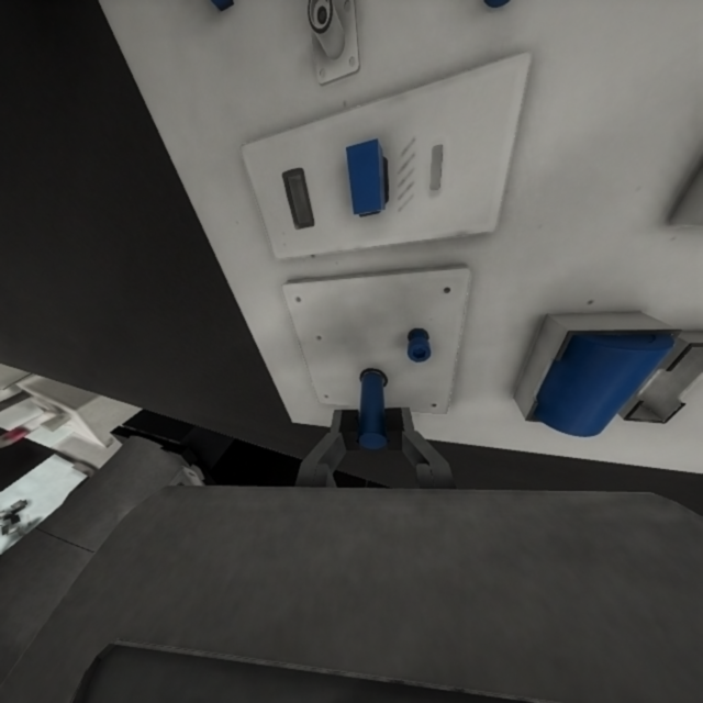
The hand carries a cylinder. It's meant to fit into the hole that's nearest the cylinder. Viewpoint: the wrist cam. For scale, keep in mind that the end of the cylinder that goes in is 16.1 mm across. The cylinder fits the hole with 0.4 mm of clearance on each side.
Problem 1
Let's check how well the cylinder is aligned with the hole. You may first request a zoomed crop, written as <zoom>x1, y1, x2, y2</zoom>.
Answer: <zoom>280, 330, 420, 470</zoom>
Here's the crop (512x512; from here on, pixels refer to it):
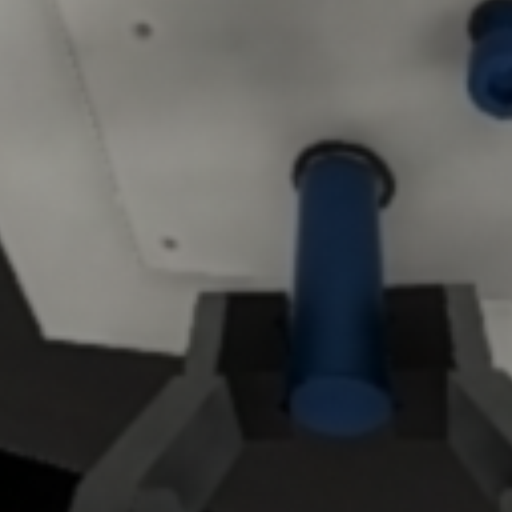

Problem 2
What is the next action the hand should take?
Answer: Tilt the cylinder's back end 8.8° left and 2.3° away from the camera, pivoting on its leading end. Shift the cylinder 0.9 mm right and 3.0 mm away from the camera. Then push it straight in.
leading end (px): (338, 184)
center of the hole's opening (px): (343, 182)
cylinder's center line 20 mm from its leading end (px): (338, 256)
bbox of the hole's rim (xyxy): [303, 150, 383, 211]
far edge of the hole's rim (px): (336, 210)
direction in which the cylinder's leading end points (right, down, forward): [0.08, -0.55, 0.83]
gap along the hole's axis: 4.3 mm
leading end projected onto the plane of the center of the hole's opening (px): (341, 170)
